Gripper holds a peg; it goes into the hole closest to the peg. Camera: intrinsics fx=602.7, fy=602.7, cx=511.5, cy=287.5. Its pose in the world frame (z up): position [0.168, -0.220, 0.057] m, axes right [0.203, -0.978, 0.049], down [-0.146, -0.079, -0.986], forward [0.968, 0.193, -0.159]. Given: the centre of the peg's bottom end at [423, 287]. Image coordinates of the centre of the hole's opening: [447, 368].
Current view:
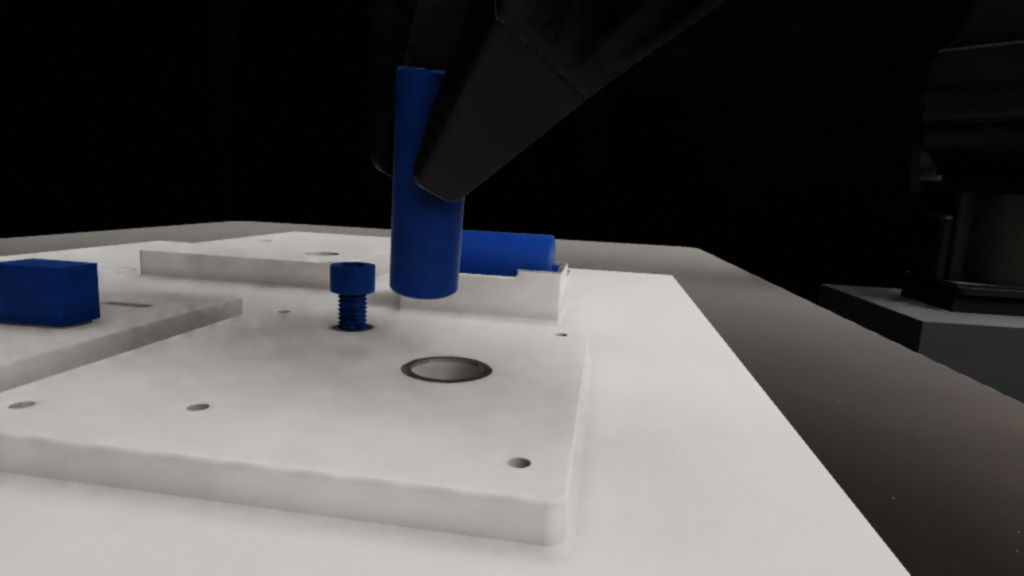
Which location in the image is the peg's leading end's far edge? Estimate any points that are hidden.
[425, 276]
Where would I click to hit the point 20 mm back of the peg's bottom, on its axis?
[428, 205]
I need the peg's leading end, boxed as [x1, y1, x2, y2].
[389, 276, 457, 300]
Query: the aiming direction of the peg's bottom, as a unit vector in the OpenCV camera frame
[-0.10, 0.94, 0.34]
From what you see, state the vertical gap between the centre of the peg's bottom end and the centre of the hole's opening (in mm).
18.6
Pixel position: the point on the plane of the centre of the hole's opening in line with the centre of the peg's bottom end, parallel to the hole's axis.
[422, 363]
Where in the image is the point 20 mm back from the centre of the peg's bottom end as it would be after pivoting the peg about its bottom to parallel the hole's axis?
[426, 203]
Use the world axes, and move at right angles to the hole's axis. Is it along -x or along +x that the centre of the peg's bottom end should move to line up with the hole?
-x
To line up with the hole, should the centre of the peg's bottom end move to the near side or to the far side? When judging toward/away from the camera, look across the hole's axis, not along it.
Near side
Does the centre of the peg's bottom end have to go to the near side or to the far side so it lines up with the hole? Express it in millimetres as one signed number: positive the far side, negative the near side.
-4.2
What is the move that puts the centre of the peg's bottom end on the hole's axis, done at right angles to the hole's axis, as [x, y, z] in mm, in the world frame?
[-2.0, -7.1, 0.0]
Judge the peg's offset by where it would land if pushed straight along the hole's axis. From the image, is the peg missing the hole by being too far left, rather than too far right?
Yes
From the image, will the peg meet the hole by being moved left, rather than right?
No
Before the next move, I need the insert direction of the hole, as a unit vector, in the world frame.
[0.00, 0.00, -1.00]
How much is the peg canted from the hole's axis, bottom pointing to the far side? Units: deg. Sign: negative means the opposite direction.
11
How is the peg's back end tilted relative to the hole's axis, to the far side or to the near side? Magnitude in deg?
11 deg to the near side
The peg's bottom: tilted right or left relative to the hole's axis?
Left
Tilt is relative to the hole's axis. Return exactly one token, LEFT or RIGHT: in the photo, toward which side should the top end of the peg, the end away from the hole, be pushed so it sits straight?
LEFT
